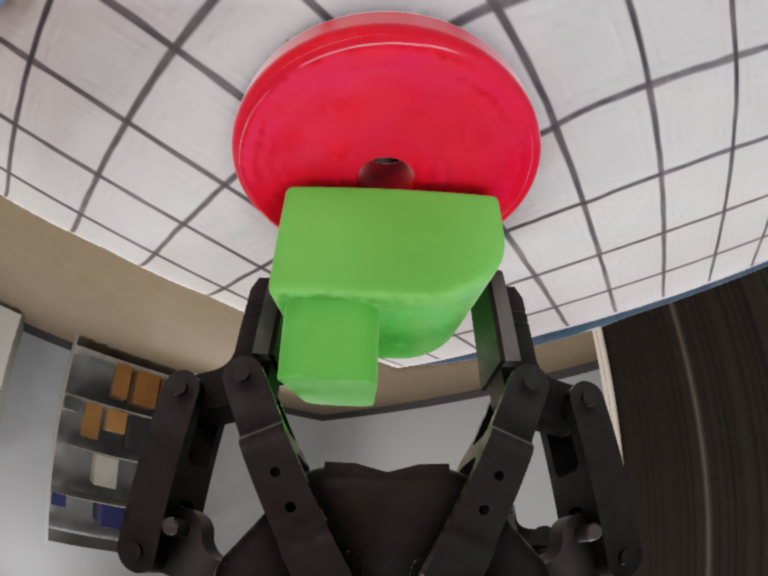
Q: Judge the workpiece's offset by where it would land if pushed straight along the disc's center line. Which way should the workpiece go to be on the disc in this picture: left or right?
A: left
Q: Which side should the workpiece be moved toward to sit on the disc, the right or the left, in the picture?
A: left
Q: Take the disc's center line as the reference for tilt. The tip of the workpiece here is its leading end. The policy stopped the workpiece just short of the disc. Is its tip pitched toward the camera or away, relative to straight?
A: Its tip is pitched toward the camera.
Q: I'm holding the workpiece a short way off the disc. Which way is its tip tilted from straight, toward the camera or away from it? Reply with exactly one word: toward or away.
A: toward
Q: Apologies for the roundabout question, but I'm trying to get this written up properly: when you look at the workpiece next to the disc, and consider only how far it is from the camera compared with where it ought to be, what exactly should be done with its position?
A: Move it closer to the camera
